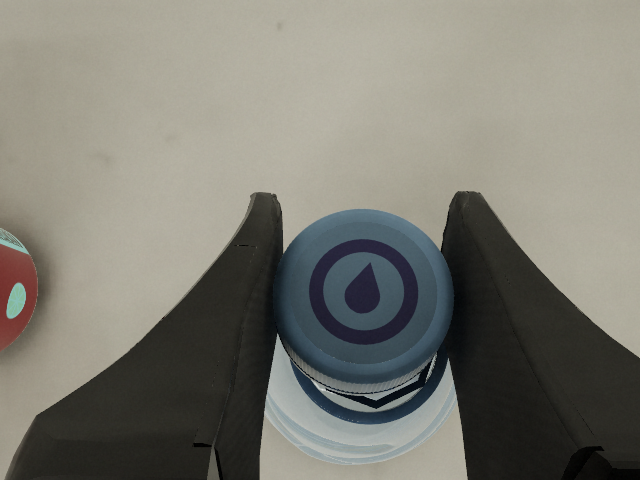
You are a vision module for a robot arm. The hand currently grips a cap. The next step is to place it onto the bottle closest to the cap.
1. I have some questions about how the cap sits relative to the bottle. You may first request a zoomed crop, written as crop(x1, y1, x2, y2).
crop(160, 100, 540, 480)
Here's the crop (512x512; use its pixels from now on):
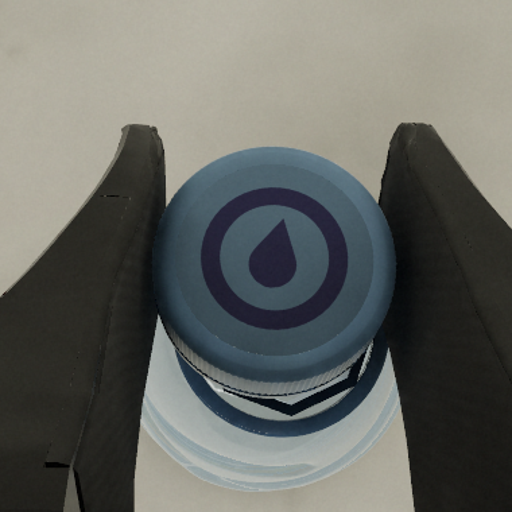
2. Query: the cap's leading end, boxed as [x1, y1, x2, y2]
[155, 175, 384, 398]
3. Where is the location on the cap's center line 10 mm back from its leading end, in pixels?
(273, 263)
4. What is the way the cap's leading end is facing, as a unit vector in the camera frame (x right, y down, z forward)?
[0.01, 0.33, 0.94]
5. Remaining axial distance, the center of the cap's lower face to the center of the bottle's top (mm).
Hard to tell from nearly end-on: about 0 to 8 mm. A side view would settle it.
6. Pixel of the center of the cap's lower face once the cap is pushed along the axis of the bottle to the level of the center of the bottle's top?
(268, 284)
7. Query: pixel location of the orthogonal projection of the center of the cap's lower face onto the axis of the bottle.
(286, 320)
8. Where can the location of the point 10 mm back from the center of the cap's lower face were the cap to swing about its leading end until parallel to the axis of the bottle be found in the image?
(272, 275)
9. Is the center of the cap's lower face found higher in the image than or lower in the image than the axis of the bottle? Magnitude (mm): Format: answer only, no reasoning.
5.2 mm higher
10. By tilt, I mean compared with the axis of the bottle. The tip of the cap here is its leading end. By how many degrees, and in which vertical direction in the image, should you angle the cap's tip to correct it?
9° up
